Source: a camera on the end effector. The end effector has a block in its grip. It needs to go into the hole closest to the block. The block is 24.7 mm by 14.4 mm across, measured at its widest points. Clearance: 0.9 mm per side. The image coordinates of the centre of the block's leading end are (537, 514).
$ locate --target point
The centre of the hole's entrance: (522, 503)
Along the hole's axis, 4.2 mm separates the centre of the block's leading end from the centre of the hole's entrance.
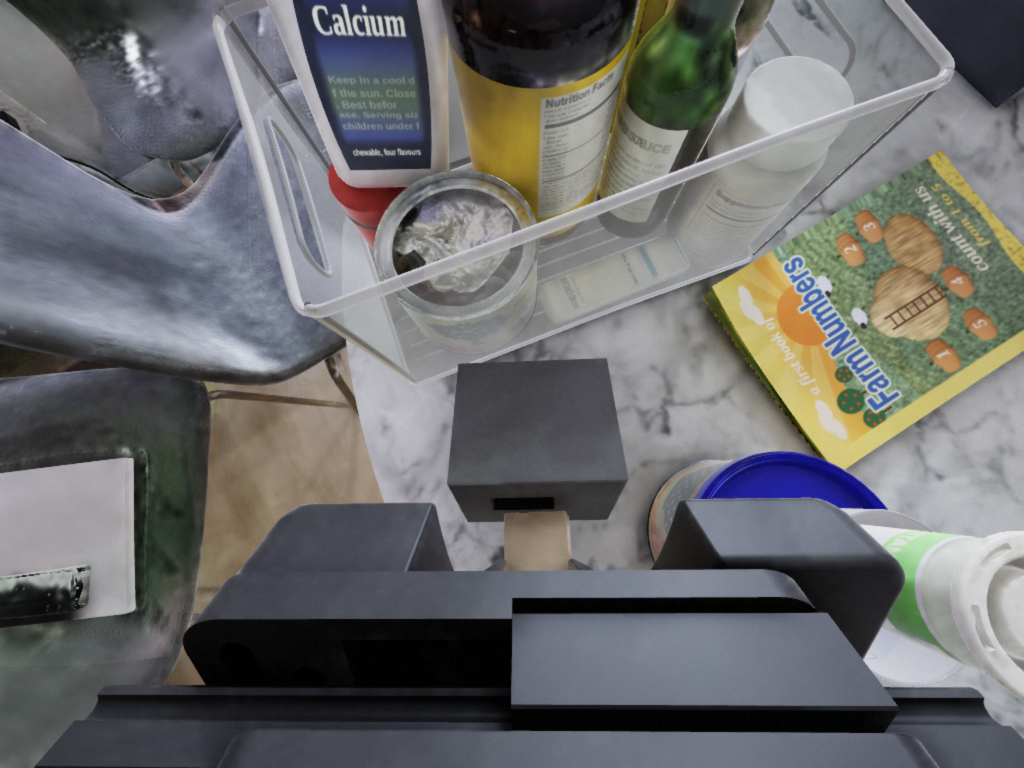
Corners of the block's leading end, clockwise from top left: (504, 512), (565, 510), (568, 515), (511, 517)
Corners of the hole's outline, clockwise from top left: (489, 498), (555, 496), (554, 509), (493, 510)
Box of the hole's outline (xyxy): [489, 496, 555, 510]
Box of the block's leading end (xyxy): [504, 510, 568, 517]
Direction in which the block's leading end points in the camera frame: [-0.01, -0.90, 0.44]
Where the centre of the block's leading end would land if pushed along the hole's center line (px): (536, 504)
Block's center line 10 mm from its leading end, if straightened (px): (538, 539)
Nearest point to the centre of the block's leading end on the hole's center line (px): (523, 514)

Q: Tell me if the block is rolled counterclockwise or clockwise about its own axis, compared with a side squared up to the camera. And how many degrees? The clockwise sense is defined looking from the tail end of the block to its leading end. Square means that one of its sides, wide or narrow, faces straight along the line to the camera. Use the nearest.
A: Counterclockwise, 9 deg

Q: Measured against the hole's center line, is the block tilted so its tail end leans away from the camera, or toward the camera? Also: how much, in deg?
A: Away, 8 deg

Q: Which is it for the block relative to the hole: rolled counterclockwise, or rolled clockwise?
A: Counterclockwise

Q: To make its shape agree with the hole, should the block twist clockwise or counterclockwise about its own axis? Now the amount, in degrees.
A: Clockwise, 9 deg

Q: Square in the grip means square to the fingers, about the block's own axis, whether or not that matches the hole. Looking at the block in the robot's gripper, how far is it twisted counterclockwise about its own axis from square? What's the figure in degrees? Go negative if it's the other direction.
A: 10

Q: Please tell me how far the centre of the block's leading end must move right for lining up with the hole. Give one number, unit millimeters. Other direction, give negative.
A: -6

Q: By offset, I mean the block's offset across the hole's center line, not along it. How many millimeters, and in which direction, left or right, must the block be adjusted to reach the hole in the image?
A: 6 mm, left
